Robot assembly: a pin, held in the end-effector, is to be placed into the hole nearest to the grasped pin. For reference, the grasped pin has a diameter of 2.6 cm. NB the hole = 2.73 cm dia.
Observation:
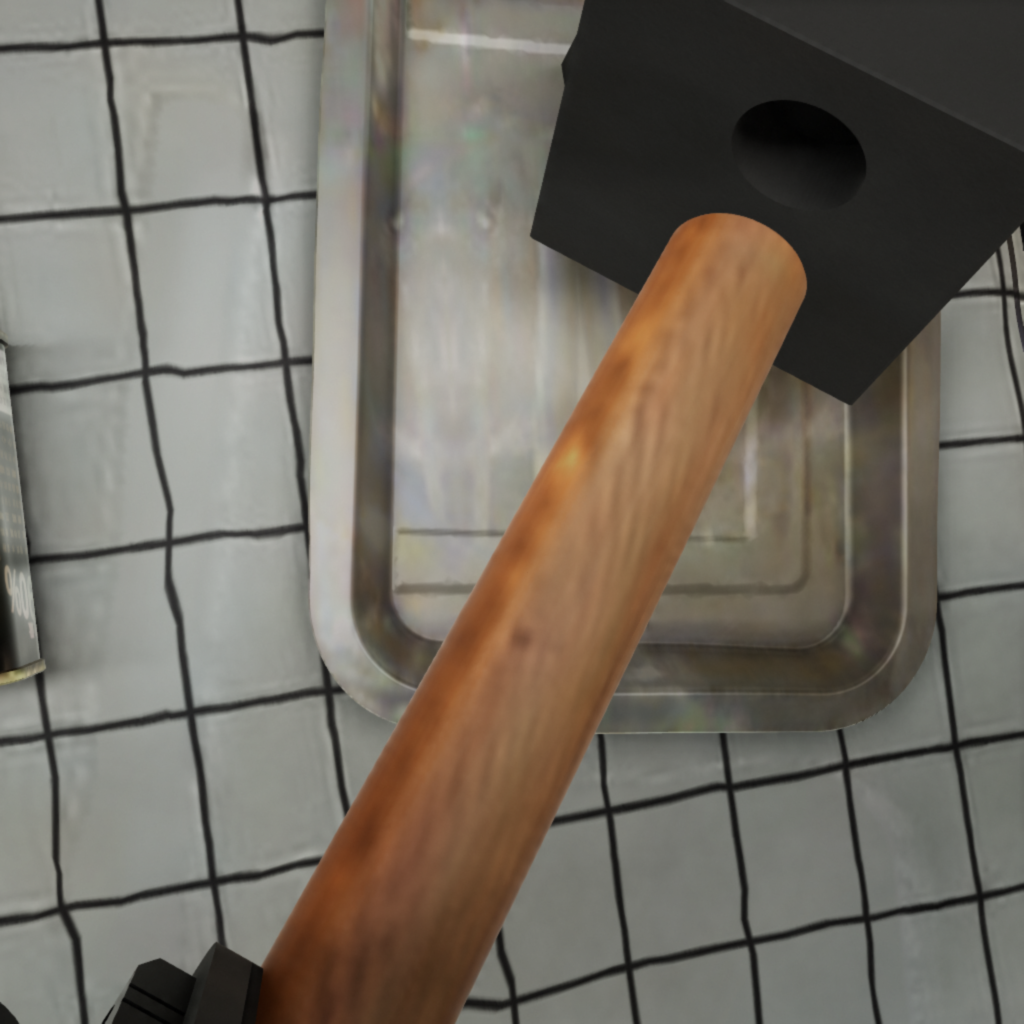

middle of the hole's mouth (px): (797, 157)
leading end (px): (738, 266)
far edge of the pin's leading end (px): (715, 308)
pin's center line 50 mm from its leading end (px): (624, 483)
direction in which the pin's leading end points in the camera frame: [0.45, -0.79, 0.42]
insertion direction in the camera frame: [0.47, -0.81, 0.36]
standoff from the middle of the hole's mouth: 34 mm
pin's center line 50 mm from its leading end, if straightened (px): (617, 490)
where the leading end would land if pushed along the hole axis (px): (807, 137)
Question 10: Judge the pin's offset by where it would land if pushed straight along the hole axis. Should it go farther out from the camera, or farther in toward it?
Farther out from the camera, 6 mm.
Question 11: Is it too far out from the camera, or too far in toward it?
Too far in toward the camera, 6 mm.
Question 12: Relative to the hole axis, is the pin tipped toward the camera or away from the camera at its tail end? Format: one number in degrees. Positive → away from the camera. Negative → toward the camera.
-4
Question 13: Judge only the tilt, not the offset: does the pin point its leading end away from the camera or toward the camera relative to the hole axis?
away
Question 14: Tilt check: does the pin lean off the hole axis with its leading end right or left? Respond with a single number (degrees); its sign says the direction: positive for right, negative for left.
-1
